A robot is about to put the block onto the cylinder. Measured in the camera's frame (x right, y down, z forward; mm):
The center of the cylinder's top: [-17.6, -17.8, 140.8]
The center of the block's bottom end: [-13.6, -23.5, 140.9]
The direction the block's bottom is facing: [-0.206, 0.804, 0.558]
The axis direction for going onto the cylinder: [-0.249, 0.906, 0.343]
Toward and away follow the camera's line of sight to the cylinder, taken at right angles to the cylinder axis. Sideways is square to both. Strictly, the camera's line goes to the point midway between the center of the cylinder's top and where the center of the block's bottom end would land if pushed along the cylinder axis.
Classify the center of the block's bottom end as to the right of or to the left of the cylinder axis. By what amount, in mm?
2.6 mm right

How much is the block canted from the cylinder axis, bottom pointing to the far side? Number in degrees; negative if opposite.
14

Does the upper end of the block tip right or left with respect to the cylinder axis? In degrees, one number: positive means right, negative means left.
-3

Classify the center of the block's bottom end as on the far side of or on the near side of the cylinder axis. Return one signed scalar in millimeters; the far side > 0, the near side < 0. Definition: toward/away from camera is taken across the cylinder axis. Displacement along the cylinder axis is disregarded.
2.0
